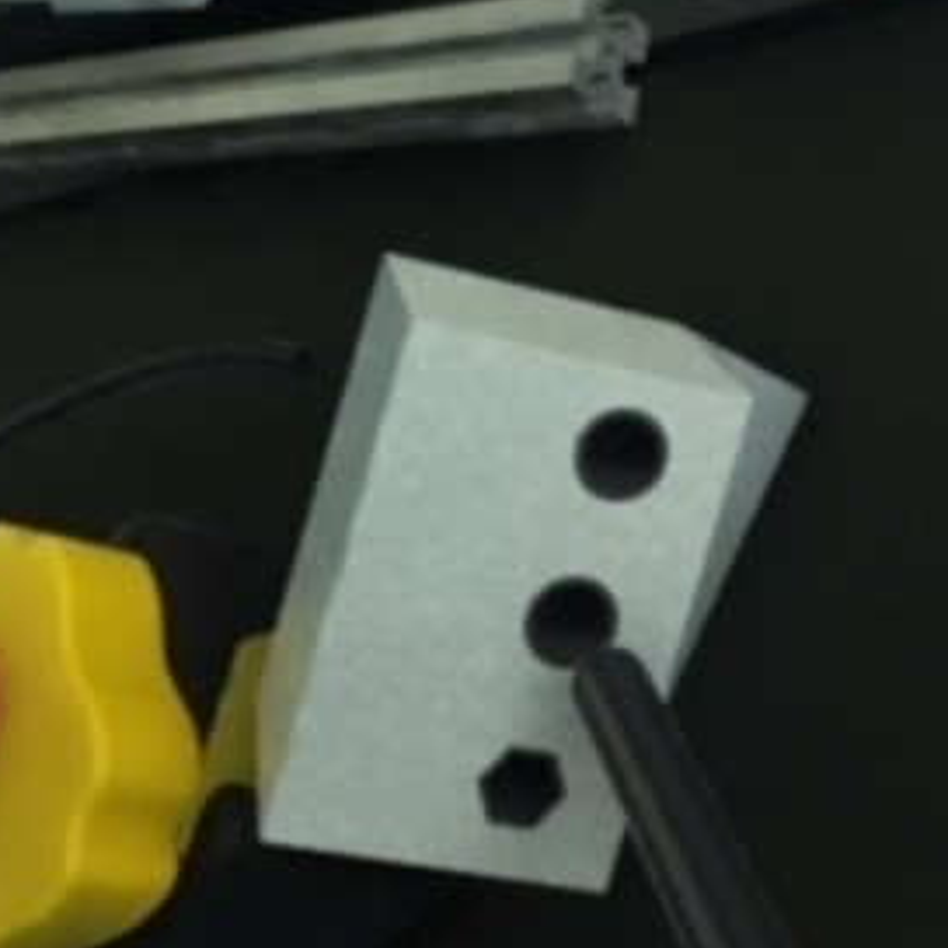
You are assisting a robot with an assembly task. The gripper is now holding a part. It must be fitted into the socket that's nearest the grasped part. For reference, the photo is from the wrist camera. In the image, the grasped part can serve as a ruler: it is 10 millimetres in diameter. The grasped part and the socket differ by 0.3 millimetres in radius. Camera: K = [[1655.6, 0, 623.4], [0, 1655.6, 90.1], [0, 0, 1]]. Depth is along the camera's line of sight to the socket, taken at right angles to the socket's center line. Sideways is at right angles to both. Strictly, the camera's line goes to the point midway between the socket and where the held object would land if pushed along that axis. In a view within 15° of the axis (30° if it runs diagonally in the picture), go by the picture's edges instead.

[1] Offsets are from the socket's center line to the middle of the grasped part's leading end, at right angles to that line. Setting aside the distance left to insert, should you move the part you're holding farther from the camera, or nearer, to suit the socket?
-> Nearer

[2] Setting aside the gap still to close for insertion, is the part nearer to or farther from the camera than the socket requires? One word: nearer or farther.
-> farther

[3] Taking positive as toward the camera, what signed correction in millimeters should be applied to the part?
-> +2 mm

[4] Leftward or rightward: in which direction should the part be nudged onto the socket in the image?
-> Leftward

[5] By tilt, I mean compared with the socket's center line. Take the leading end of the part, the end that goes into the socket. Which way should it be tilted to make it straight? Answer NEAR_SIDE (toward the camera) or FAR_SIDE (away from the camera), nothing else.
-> FAR_SIDE

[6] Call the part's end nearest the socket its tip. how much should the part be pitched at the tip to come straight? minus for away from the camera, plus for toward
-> -16°

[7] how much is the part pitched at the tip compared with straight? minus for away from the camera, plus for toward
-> +16°
